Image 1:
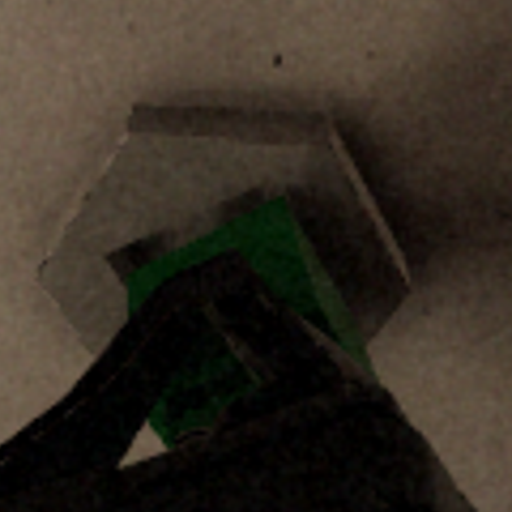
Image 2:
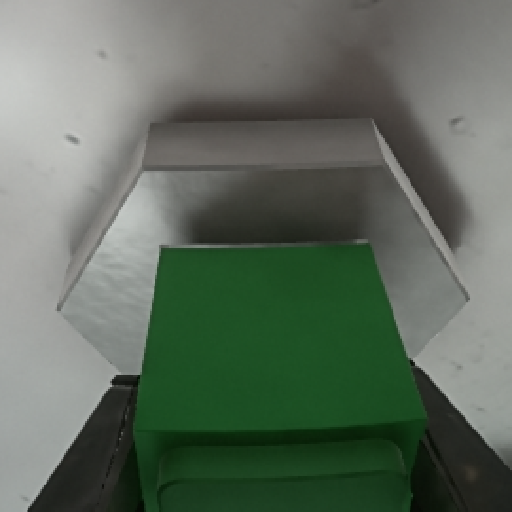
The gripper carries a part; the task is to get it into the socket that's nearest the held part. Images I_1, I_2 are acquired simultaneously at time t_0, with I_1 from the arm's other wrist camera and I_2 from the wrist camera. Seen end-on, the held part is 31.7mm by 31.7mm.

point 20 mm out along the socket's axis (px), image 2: (268, 405)
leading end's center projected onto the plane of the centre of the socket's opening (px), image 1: (244, 278)
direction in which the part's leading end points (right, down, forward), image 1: [-0.19, -0.30, 0.93]
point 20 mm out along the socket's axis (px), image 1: (220, 350)
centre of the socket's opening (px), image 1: (222, 288)
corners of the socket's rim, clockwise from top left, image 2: (159, 244), (368, 238), (354, 371), (174, 376)
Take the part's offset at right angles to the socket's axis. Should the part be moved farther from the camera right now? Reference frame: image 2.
Yes
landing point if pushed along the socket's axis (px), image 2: (264, 296)
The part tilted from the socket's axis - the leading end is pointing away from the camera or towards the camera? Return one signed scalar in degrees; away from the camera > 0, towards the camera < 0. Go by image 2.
+7
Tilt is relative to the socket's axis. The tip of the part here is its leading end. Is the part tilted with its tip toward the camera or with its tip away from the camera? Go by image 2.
It's tilted 7° with its tip away from the camera.
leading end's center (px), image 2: (266, 327)
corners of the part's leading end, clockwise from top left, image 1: (125, 274), (281, 194), (356, 323), (209, 396)
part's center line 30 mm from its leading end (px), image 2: (276, 466)
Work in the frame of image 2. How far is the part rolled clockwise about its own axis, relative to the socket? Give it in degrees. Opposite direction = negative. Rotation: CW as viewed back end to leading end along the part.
0
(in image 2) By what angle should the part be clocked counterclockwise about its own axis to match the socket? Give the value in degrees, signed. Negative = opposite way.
0
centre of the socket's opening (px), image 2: (264, 315)
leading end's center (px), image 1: (243, 300)
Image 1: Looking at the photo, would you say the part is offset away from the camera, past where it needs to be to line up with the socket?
No
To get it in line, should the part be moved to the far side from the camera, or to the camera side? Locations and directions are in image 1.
To the far side from the camera, 2.3 mm.
